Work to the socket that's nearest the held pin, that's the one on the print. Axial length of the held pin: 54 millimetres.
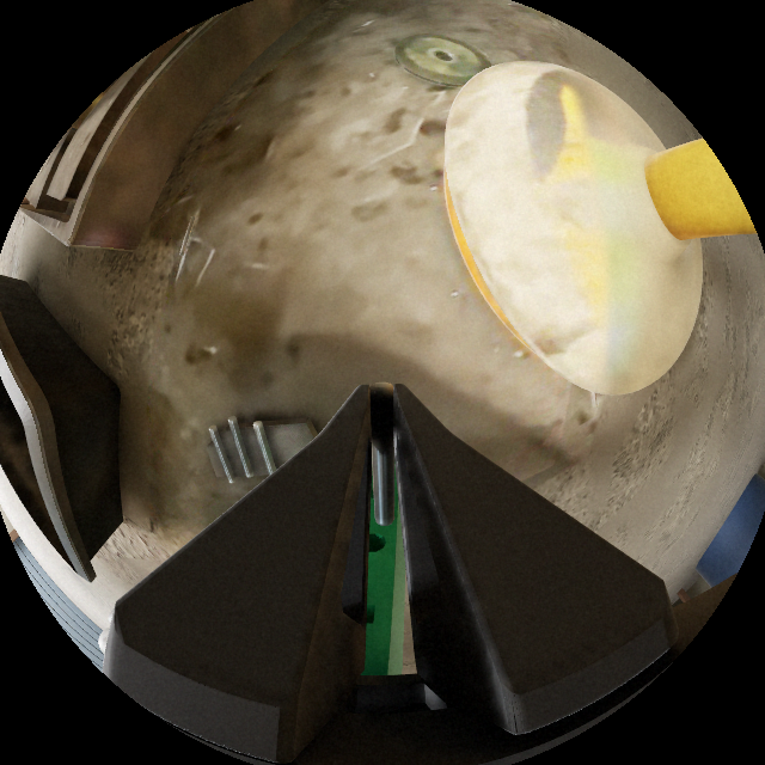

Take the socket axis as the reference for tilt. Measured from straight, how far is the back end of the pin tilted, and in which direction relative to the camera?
2°, toward the camera
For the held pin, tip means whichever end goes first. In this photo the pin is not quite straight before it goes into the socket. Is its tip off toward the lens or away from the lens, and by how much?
Away from the lens, 2°
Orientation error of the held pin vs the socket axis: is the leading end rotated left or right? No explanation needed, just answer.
Left
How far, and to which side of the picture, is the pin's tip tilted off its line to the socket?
6° to the left
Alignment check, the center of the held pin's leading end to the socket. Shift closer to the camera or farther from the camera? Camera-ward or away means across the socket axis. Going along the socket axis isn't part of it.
Farther
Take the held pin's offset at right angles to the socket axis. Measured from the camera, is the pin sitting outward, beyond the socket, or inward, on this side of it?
Inward
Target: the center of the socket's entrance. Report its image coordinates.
(373, 542)
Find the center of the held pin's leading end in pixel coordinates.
(384, 521)
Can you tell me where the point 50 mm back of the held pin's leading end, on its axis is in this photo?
(381, 397)
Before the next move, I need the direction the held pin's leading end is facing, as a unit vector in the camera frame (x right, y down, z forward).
[0.02, 0.96, 0.28]
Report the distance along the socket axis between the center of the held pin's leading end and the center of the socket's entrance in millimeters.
21.0 mm
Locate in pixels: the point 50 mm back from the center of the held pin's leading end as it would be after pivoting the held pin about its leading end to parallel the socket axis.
(363, 397)
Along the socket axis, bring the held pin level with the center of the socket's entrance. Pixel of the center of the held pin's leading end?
(391, 554)
